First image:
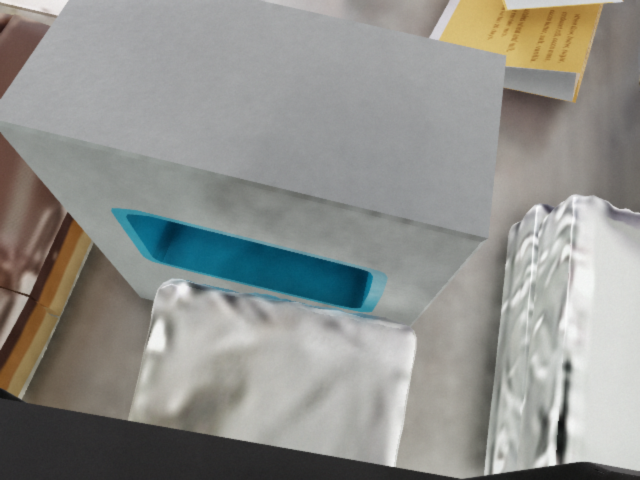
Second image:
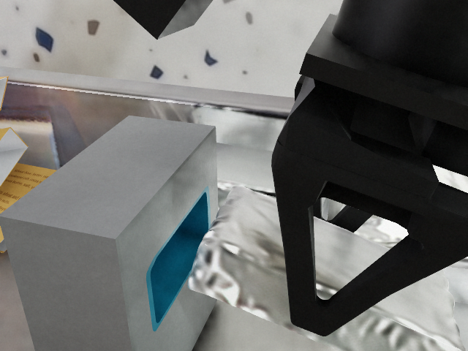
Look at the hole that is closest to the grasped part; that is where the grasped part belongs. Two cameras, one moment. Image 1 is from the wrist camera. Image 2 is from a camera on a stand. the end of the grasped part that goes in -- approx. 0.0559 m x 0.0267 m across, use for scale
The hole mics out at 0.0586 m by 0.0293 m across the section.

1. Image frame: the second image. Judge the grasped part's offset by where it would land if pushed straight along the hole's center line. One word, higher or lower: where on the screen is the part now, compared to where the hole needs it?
higher
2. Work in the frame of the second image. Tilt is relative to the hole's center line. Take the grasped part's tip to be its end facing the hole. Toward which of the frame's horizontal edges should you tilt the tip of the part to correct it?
Toward the bottom edge
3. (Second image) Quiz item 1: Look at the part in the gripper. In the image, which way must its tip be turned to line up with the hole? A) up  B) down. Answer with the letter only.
B
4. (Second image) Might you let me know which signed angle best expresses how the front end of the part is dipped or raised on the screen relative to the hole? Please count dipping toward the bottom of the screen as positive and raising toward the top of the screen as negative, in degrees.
-12°
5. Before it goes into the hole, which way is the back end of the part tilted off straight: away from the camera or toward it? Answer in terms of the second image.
The back end is tilted 14° away from the camera.
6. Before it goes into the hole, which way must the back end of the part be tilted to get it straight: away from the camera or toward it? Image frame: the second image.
The back end must be tilted 14° toward the camera.
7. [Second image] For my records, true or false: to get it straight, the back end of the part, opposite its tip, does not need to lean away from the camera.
True
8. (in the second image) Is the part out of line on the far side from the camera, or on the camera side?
On the far side from the camera, 6.2 mm.
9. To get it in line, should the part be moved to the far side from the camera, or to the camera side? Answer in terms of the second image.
To the camera side, 6.2 mm.
